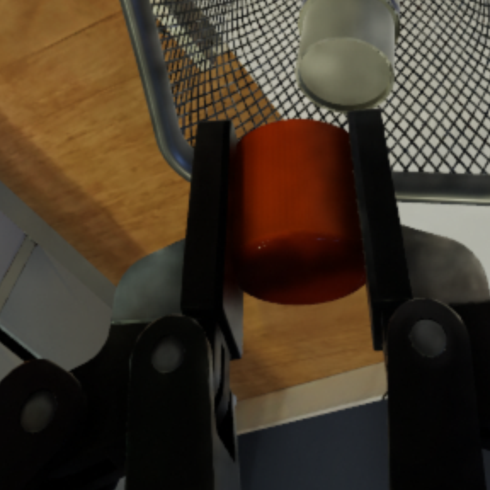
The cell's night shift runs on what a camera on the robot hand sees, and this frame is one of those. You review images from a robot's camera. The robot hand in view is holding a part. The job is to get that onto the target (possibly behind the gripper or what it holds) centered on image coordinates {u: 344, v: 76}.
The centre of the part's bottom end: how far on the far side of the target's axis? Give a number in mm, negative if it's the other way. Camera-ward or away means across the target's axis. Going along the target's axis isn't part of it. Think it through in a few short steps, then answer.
Leading end at (296, 158), target at (344, 76)
Gap along the axis ≈ 24.5 mm
Pushed straight on, it lands at (309, 81)
Its miss has a component of 9.3 px away from the camera
Scale that way ≈ 3.22 px/mm
Offset = 9.3 / 3.22 = 2.9 mm
Answer: 2.9
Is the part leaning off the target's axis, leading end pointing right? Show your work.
Leading end at (296, 158)
20 mm back along its center line: (301, 250)
If it were straight, that would be at (282, 240)
The difference has a component of 19.0 px right
At about 5.44 px/mm, that's 19.0 / 5.44 = 3.5 mm
Its rear end leans asin(3.5 / 20) = 10° that way, so its leading end points left
Answer: No
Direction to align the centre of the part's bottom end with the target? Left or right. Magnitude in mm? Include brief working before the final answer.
Leading end at (296, 158), target at (344, 76)
Gap along the axis ≈ 24.5 mm
Pushed straight on, it lands at (309, 81)
Its miss has a component of 34.0 px left
Scale that way ≈ 4.22 px/mm
Offset = 34.0 / 4.22 = 8.1 mm
Answer: 8.1 mm right
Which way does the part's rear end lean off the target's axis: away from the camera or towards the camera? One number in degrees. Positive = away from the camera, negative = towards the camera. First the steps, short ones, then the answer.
If it were straight, the part would be seen about 48° from end-on
It's seen about 56° from end-on
Its rear end leans 56 - 48 = 8° away from the camera, so its leading end points towards the camera
Answer: 8
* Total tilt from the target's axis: 13°
